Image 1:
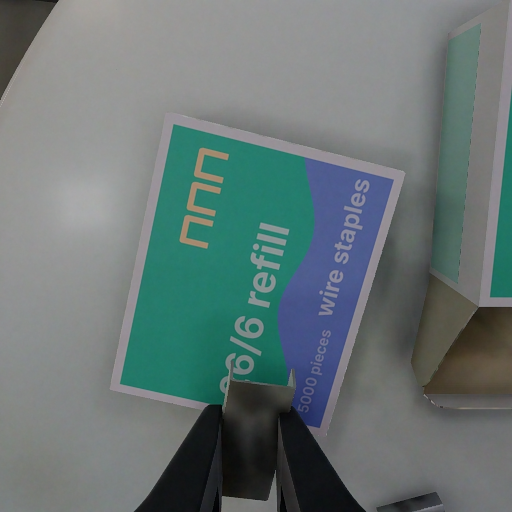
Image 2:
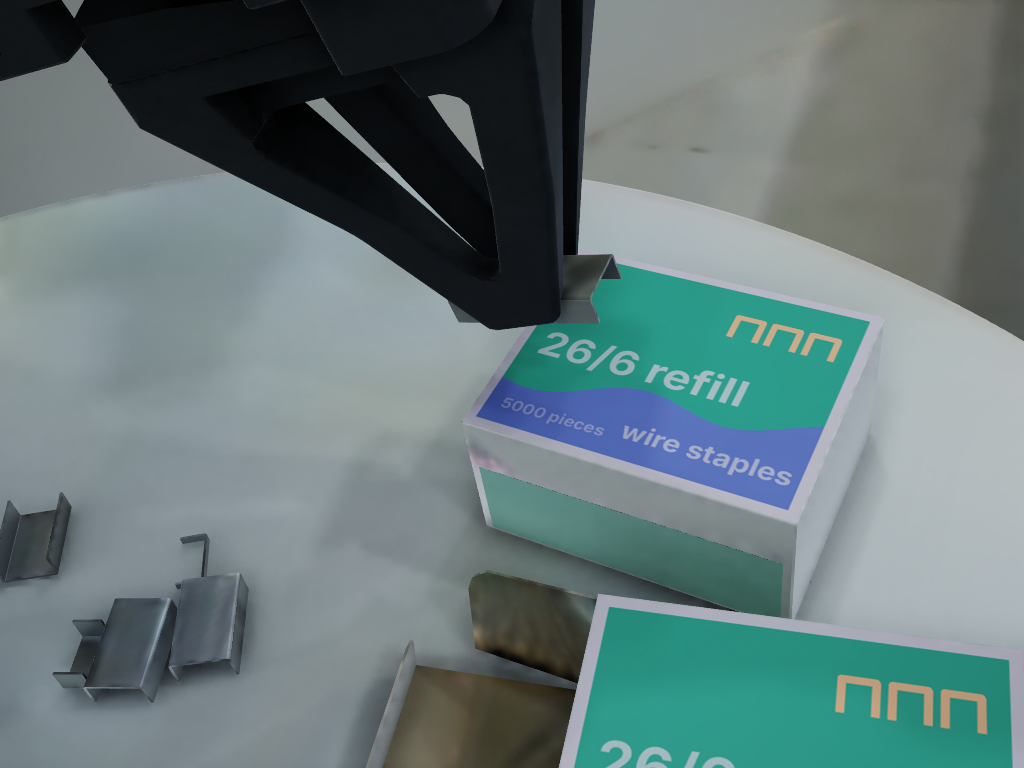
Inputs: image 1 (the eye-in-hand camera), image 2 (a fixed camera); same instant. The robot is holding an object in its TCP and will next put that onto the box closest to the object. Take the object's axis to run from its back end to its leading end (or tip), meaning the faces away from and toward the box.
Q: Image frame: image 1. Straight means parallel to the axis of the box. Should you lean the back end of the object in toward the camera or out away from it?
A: toward

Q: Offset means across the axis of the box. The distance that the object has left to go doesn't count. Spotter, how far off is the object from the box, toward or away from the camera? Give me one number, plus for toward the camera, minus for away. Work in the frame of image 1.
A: -24.9 mm

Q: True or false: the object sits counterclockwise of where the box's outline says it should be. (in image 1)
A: True.

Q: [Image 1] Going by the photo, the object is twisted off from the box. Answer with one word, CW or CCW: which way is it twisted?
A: CCW

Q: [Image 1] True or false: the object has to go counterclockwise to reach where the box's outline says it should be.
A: False.
